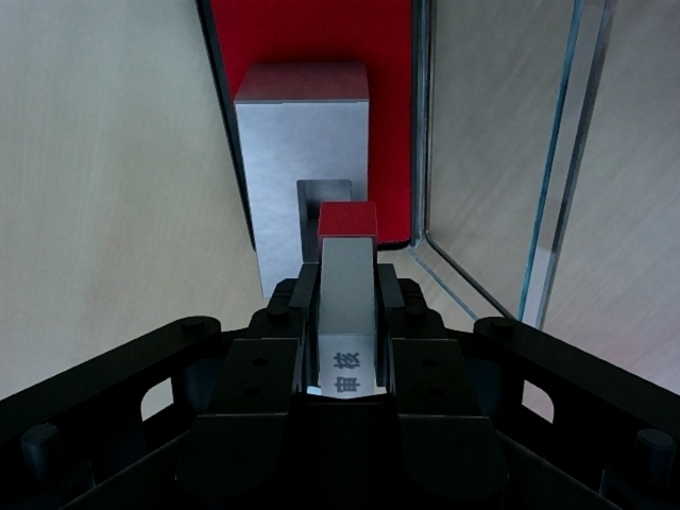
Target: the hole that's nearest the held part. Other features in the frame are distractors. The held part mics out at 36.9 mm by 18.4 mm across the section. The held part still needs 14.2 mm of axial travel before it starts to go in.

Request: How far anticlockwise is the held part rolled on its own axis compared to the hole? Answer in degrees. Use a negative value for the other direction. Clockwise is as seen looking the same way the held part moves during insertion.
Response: 0
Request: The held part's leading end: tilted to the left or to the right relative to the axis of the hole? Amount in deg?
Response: 1 degree right
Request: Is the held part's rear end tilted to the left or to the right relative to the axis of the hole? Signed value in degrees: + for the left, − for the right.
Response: +1
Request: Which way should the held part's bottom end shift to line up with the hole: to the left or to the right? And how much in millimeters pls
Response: 9 mm left
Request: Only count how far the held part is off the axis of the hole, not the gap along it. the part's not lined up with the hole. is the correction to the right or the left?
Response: to the left
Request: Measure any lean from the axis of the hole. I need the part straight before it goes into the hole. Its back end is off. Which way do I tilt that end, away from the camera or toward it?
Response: Away from the camera.
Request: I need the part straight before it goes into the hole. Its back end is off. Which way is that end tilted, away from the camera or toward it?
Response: Toward the camera.
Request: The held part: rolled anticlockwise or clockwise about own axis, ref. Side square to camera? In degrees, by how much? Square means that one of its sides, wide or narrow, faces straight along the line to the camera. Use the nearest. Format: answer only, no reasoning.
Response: 1 degree anticlockwise
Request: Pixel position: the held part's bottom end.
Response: (348, 247)
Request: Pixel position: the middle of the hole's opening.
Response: (325, 223)
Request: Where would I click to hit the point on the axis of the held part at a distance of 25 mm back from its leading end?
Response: (348, 289)
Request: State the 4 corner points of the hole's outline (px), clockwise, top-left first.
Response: (296, 179), (351, 179), (351, 262), (302, 263)
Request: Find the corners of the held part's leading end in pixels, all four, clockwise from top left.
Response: (320, 201), (375, 200), (373, 288), (324, 288)
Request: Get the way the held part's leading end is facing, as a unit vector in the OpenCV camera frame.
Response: [0.02, -0.55, 0.83]
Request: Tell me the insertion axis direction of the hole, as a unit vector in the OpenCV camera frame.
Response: [0.01, -0.61, 0.79]
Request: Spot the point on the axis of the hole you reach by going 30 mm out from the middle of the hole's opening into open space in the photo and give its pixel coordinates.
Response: (322, 274)
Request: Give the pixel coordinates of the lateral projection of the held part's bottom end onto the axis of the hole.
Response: (324, 246)
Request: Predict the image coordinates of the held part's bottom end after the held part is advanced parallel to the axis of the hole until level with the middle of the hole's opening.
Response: (348, 224)
